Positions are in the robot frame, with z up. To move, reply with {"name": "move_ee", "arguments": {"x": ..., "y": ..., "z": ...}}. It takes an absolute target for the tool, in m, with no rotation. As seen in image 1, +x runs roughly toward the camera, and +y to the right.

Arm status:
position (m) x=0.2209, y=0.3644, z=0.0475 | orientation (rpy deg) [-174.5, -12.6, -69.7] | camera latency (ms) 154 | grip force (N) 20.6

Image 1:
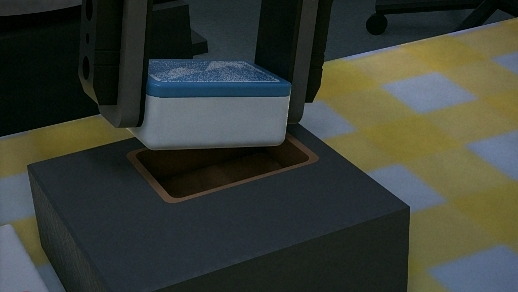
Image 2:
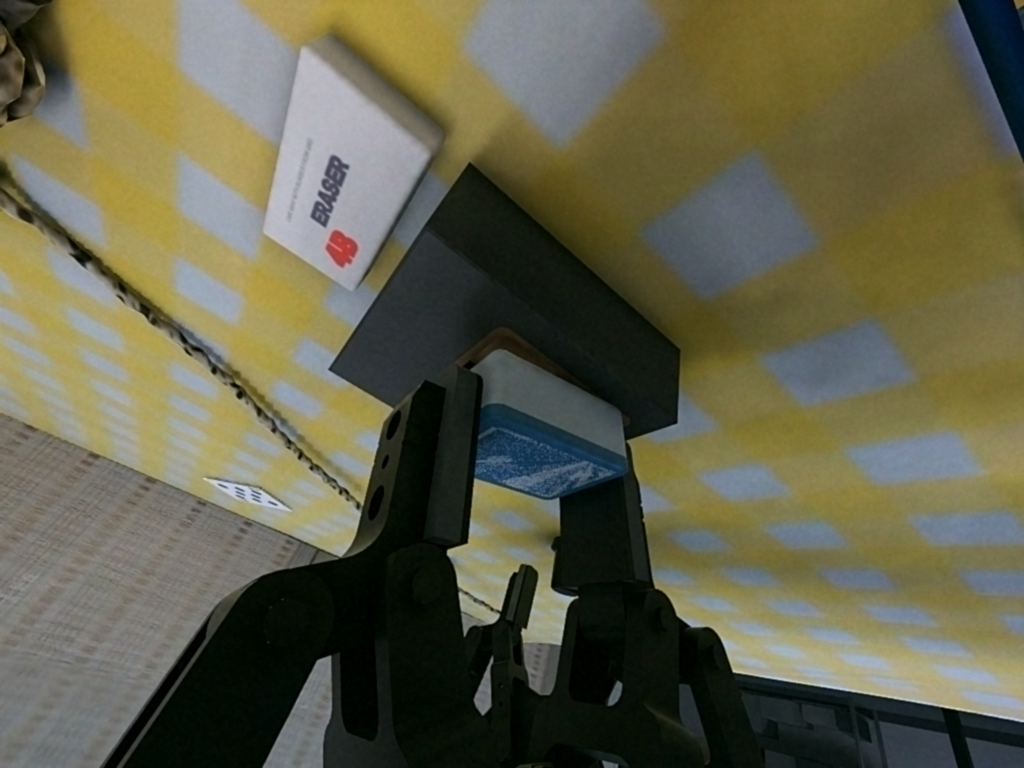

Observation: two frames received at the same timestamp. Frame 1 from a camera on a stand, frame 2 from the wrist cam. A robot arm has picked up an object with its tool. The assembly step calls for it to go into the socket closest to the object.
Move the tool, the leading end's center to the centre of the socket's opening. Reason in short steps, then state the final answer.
Now at x=0.2209, y=0.3644, z=0.0475
Move by x=0.0035, y=0.0061, z=-0.0061
x: 0.2209 + 0.0035 = 0.2244
y: 0.3644 + 0.0061 = 0.3705
z: 0.0475 - 0.0061 = 0.0414
Final answer: {"name": "move_ee", "arguments": {"x": 0.2244, "y": 0.3705, "z": 0.0414}}
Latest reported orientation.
[-174.5, -12.6, -69.7]
